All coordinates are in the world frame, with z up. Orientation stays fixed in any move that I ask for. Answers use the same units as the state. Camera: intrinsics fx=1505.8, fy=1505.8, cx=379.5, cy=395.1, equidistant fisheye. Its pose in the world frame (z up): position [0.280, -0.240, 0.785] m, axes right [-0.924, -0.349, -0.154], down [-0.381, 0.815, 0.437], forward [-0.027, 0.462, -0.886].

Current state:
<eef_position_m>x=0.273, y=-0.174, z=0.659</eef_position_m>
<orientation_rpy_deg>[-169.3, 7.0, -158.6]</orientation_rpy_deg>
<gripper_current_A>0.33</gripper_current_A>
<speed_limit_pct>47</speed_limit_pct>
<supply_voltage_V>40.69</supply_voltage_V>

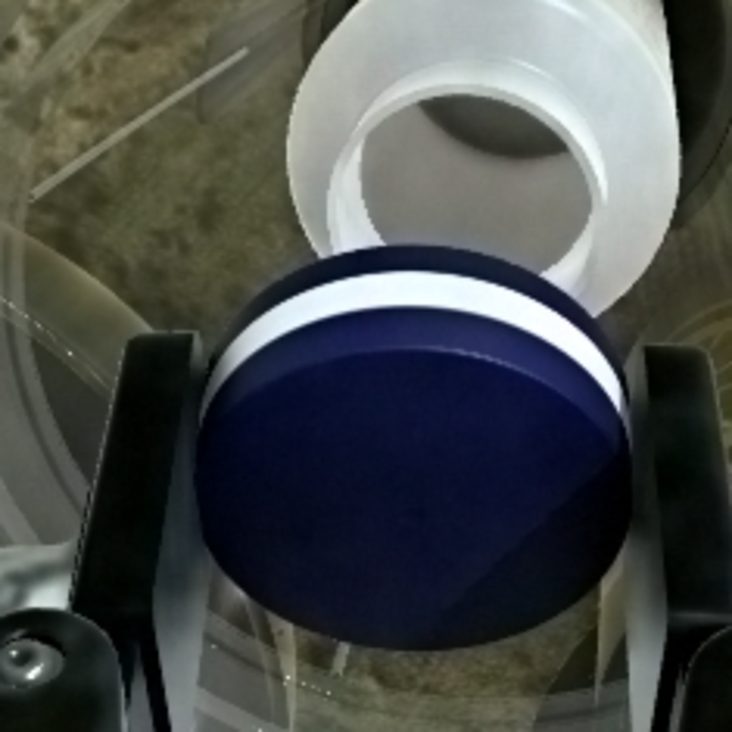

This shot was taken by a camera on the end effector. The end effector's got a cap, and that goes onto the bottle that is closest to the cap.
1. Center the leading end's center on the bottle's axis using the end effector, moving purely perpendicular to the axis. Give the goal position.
x=0.275, y=-0.181, z=0.659
